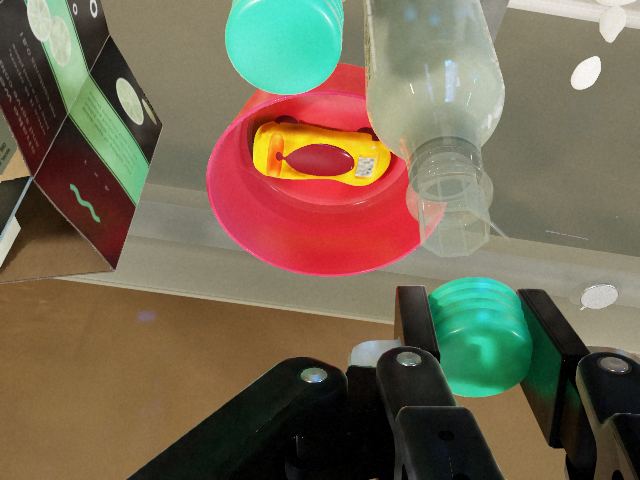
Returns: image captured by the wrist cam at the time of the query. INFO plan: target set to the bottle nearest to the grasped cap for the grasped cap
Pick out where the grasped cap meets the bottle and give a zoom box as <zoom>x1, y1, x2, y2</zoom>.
<zoom>340, 170, 580, 410</zoom>
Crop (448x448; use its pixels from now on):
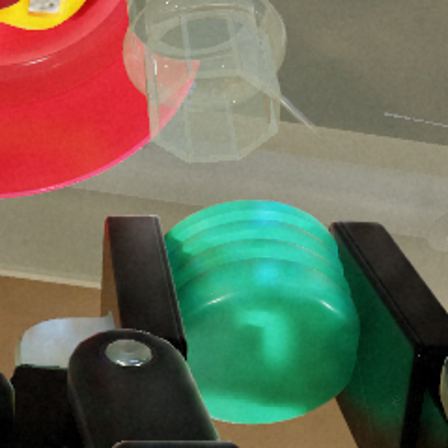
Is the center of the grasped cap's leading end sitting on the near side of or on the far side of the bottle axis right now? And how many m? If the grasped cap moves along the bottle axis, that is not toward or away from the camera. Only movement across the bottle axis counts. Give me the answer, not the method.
far side, 0.0023 m
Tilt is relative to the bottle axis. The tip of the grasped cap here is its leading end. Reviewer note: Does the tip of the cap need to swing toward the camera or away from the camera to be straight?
The tip needs to swing 8.3° toward the camera.
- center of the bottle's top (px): (214, 117)
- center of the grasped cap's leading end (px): (242, 269)
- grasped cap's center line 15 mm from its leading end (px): (258, 350)
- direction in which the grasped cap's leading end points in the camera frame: [0.05, -0.59, 0.81]
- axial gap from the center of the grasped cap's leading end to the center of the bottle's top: 0.0274 m
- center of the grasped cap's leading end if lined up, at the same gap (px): (236, 259)
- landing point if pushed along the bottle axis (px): (219, 127)
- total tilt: 8.4°
